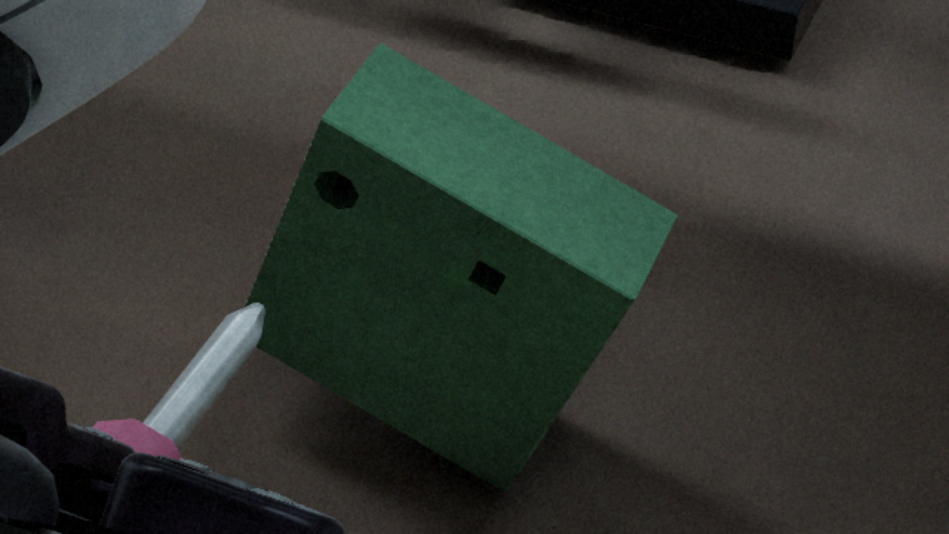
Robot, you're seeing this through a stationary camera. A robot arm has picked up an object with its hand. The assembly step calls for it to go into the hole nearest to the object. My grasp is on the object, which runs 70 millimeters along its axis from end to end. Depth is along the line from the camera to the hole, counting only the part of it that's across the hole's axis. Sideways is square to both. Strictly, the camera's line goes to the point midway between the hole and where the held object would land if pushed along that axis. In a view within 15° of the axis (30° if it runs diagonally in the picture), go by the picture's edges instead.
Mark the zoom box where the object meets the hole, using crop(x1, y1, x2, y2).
crop(30, 90, 430, 490)
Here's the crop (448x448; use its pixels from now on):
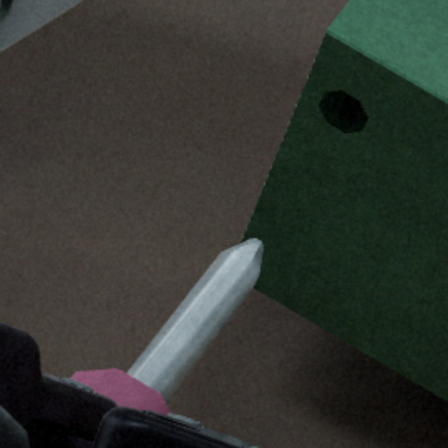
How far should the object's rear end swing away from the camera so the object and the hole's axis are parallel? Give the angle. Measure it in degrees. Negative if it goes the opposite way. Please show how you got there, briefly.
If it were straight, the object would be seen about 51° from end-on
It's seen about 47° from end-on
Its rear end leans 51 - 47 = 4° towards the camera, so its leading end points away from the camera
Answer: 4
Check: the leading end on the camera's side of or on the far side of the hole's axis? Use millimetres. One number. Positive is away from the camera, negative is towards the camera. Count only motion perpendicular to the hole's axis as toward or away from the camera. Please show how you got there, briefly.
Leading end at (257, 243), hole at (343, 111)
Gap along the axis ≈ 32.2 mm
Pushed straight in, it lands at (343, 124)
Its miss has a component of 9.7 px away from the camera
Scale that way ≈ 4.01 px/mm
Offset = 9.7 / 4.01 = 2.4 mm
Answer: 2.4
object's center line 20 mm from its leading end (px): (199, 319)
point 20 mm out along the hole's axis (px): (290, 183)
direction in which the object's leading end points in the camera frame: [0.36, -0.56, 0.74]
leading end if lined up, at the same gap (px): (256, 230)
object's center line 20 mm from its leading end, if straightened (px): (197, 326)
